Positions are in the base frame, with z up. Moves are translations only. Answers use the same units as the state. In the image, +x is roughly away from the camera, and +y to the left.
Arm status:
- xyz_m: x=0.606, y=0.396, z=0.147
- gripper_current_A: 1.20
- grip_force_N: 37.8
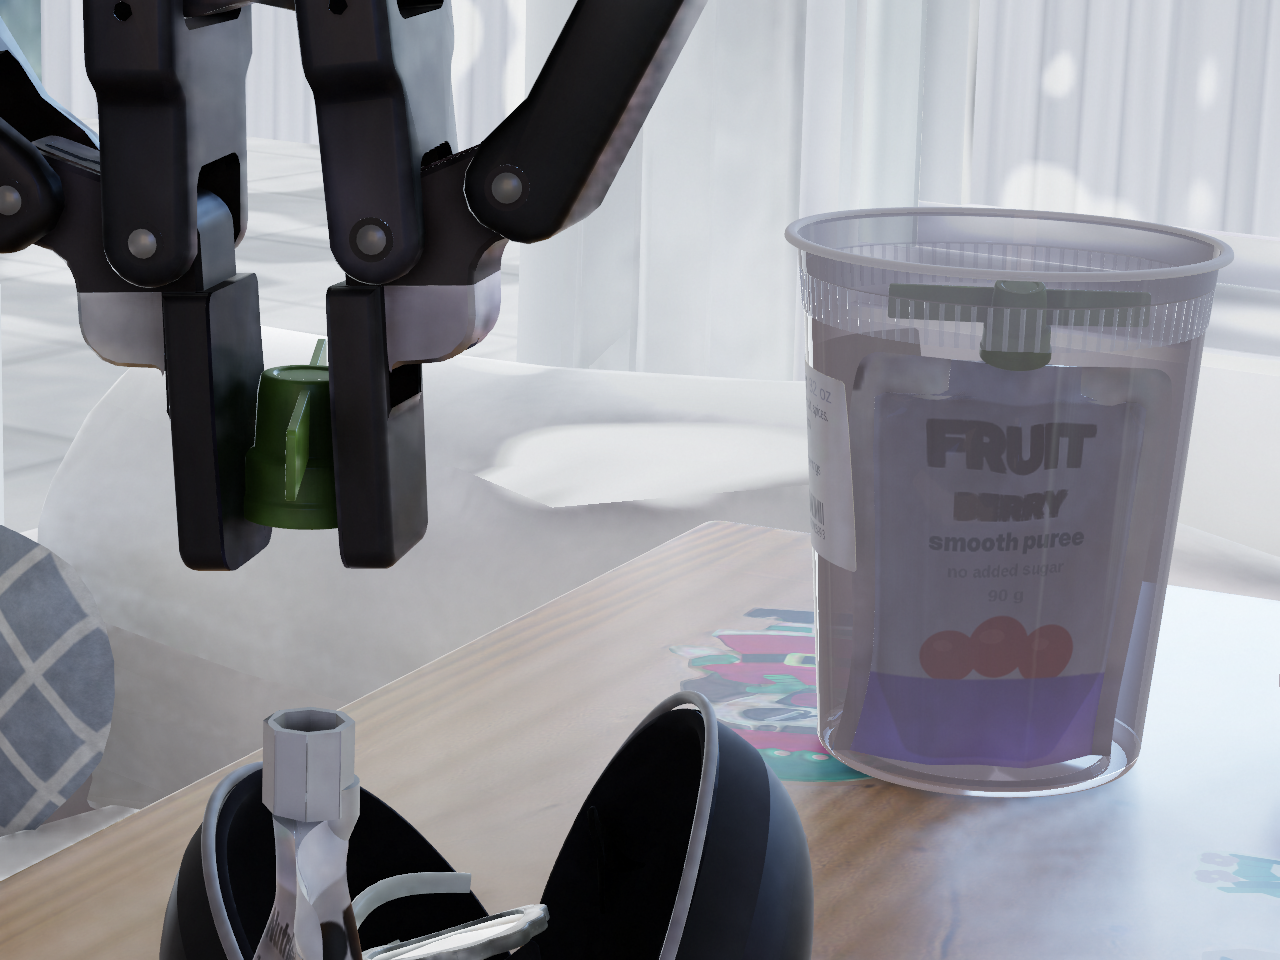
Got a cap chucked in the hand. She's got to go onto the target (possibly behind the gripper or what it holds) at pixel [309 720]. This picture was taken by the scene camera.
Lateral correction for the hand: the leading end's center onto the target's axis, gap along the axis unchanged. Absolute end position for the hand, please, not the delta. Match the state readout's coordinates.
x=0.603, y=0.395, z=0.147

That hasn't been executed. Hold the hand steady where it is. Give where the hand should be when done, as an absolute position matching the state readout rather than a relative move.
x=0.606, y=0.396, z=0.147

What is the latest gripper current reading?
1.20 A
